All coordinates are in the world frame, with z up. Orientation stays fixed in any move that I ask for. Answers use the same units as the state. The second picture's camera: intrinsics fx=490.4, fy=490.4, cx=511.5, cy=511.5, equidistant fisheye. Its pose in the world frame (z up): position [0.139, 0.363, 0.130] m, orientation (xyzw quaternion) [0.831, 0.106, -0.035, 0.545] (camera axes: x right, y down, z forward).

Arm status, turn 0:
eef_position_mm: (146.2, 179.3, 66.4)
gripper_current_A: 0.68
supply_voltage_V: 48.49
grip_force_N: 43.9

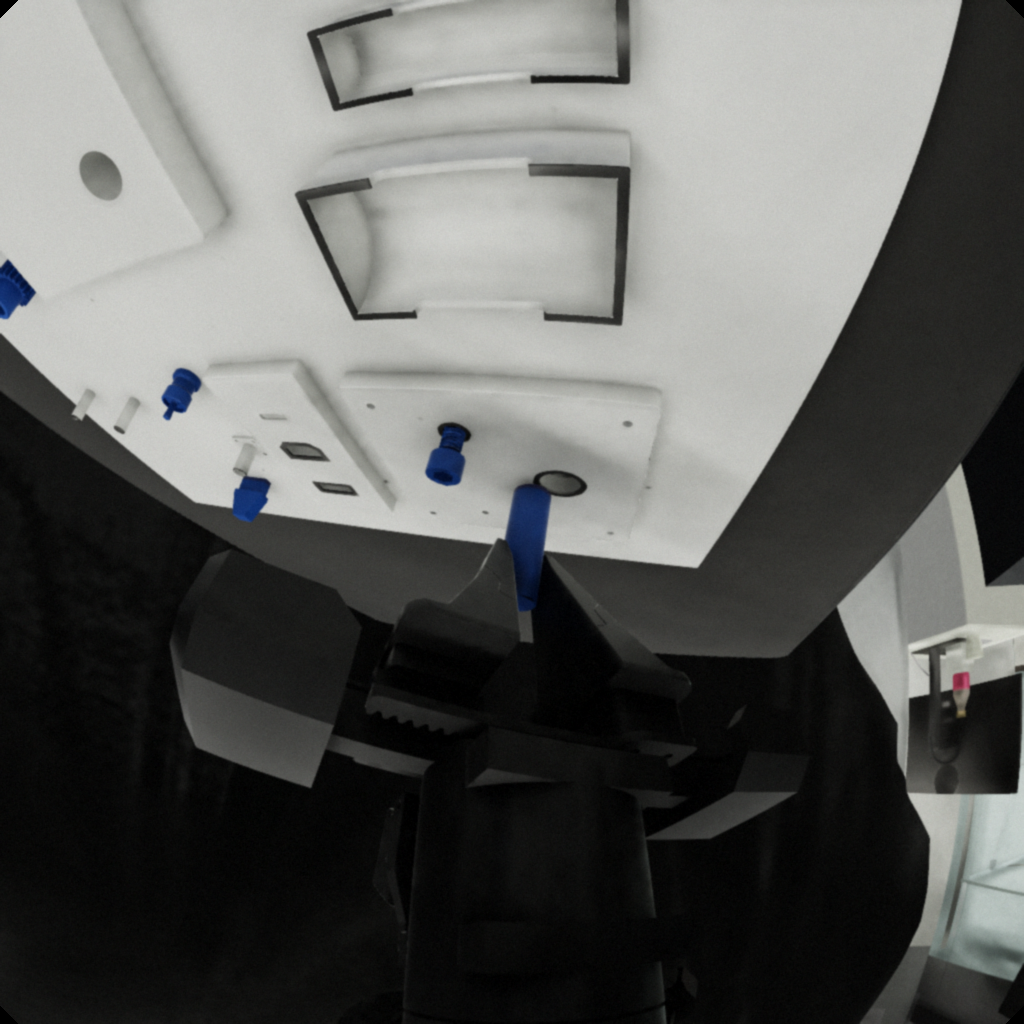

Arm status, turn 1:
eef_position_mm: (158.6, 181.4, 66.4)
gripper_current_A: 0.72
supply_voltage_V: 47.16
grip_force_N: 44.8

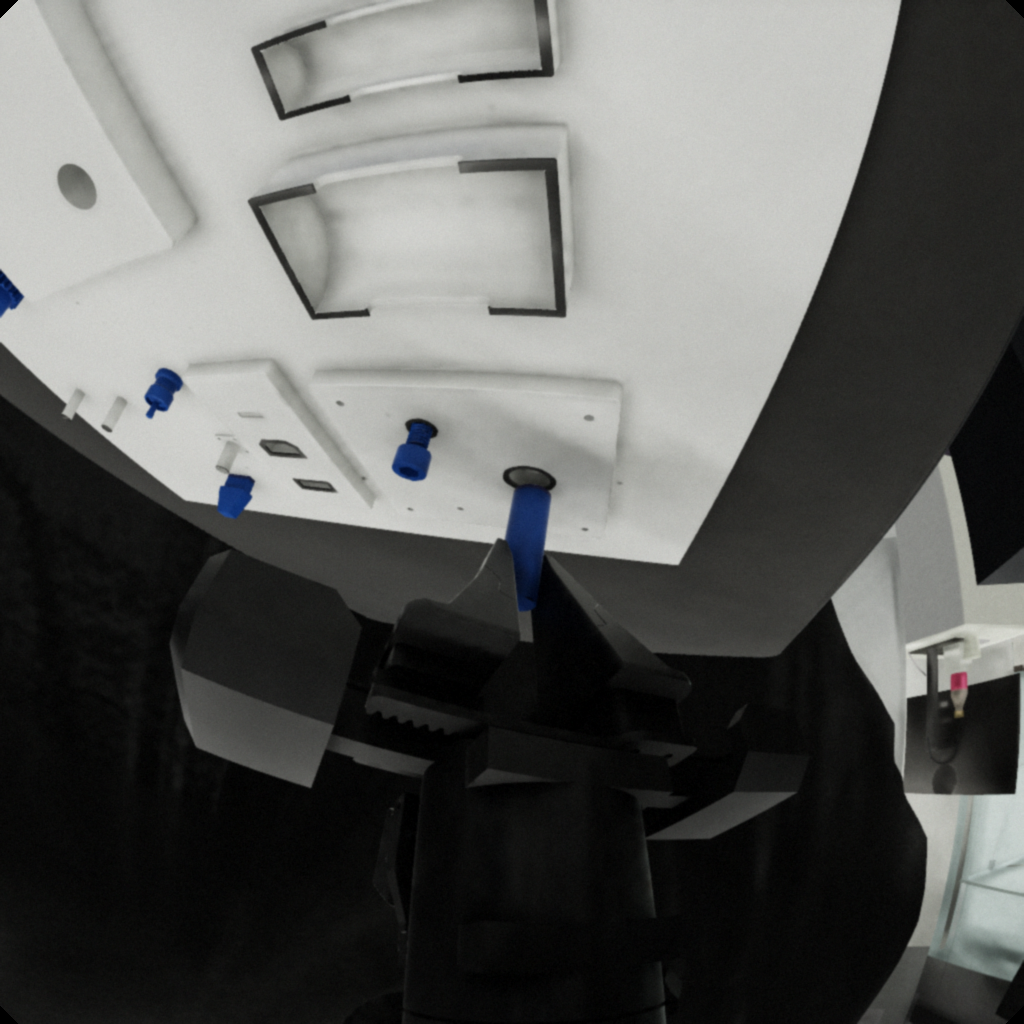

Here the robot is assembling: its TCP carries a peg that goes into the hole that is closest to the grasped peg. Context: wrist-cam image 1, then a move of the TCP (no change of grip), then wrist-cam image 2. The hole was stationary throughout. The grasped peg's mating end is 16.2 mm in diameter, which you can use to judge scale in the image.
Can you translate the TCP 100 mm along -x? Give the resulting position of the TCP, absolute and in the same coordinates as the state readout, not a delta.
(58.6, 181.4, 66.4)

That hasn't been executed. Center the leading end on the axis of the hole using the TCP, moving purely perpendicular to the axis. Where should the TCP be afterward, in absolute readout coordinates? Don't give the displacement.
(155.5, 189.4, 66.4)

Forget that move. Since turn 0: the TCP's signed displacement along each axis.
(12.4, 2.1, 0.0)
